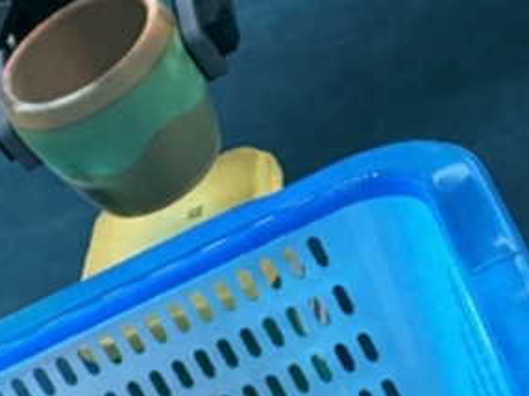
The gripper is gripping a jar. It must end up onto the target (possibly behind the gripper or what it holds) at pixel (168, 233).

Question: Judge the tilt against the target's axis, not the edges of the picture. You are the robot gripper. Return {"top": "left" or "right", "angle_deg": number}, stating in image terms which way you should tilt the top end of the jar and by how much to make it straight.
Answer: {"top": "right", "angle_deg": 3}
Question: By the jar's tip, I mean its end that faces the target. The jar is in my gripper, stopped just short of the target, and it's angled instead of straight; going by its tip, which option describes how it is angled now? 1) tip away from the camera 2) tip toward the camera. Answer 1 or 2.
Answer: 1
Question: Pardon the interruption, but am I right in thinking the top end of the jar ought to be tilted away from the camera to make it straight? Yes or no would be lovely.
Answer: Yes
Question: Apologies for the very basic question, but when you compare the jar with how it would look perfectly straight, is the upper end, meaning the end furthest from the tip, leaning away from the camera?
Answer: No
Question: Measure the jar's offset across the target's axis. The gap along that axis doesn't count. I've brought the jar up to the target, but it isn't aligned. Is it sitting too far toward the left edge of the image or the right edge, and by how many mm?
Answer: The right edge, 8.5 mm
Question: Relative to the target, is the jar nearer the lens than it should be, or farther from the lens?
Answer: Nearer
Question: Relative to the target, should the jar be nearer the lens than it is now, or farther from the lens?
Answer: Farther
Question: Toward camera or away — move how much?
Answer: 18.2 mm away from the camera.
